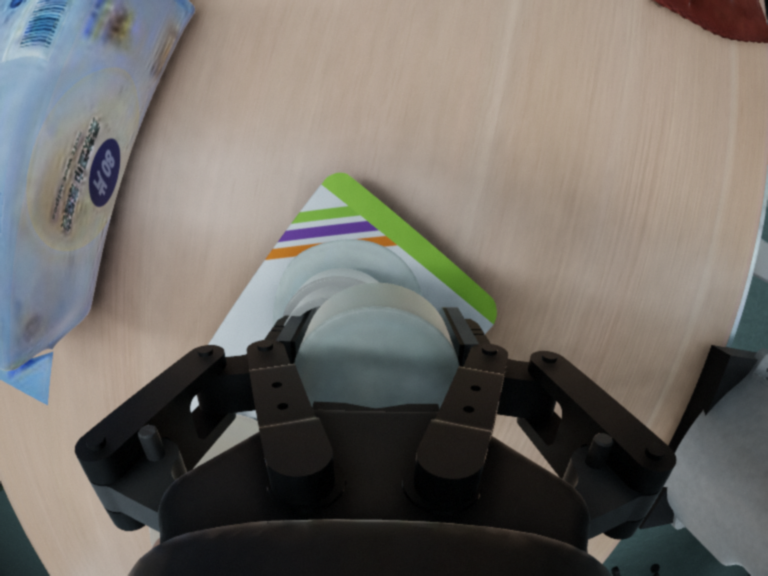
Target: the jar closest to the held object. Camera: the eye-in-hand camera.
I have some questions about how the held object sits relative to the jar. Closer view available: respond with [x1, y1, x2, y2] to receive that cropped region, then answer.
[240, 180, 540, 480]
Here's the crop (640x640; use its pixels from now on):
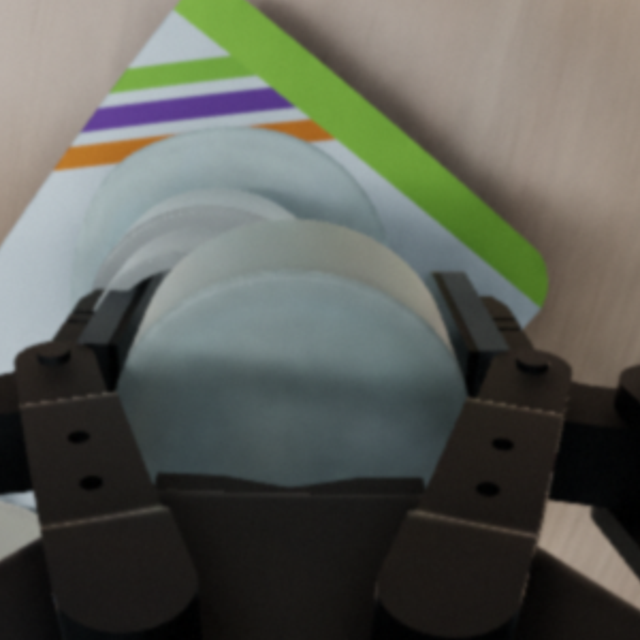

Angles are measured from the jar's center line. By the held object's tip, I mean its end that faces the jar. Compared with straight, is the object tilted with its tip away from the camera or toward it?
It's tilted with its tip toward the camera.

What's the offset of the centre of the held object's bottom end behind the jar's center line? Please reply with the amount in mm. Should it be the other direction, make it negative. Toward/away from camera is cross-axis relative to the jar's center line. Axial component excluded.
-5.4

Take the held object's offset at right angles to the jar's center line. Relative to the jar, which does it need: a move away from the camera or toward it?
away

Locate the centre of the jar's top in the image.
(200, 368)

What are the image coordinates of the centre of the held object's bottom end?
(292, 366)

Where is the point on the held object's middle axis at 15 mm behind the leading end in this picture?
(291, 412)

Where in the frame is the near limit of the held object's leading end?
(319, 220)

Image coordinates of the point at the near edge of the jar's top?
(217, 250)

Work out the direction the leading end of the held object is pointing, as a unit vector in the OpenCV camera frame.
[-0.01, -0.32, 0.95]

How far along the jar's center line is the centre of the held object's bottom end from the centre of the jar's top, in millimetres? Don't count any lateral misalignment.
5.3 mm

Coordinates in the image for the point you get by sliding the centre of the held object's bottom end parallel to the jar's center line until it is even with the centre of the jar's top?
(293, 355)

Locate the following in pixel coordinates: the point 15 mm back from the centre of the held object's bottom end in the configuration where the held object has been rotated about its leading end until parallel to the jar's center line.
(291, 404)
